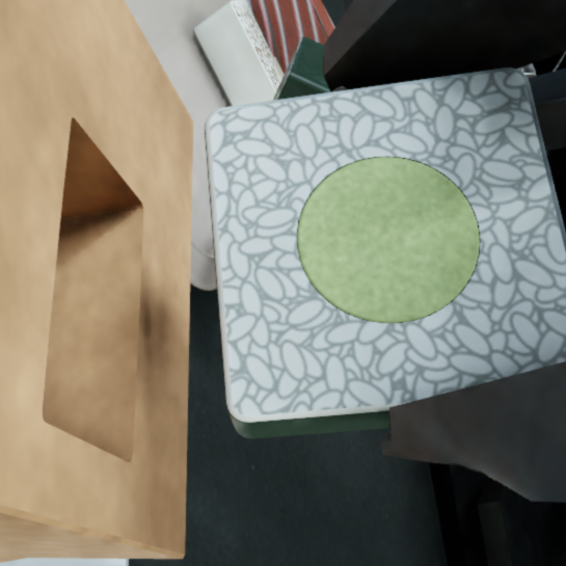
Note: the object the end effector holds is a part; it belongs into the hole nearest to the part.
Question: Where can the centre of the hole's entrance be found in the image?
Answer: (102, 293)

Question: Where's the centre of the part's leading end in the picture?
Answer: (219, 283)

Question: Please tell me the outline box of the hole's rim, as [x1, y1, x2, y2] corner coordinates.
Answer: [40, 113, 144, 464]

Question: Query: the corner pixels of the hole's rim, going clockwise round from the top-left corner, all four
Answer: (70, 113), (144, 206), (132, 464), (40, 420)

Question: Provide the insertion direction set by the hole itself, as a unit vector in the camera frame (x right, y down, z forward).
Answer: [-0.92, 0.12, 0.37]

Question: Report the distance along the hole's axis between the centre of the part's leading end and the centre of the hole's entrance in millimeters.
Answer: 17 mm

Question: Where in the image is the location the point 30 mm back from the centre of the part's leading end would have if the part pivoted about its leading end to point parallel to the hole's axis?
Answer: (483, 247)

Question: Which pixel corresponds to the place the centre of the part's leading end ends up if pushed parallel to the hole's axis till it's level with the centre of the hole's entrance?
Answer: (97, 299)

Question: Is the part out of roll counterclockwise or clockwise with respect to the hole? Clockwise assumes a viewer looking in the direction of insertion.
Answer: Counterclockwise

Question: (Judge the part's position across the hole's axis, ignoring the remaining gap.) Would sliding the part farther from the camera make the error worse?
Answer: No

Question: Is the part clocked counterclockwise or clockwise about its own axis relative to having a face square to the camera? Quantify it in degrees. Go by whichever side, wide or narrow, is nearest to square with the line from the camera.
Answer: Clockwise, 17°

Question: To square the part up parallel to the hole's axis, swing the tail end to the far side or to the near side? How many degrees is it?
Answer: Near side, 14°

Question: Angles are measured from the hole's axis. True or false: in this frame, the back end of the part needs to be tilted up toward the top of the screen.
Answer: True

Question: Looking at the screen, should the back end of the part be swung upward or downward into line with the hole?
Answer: upward

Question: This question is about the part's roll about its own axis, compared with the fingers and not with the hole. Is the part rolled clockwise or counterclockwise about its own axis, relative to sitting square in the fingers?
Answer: Counterclockwise
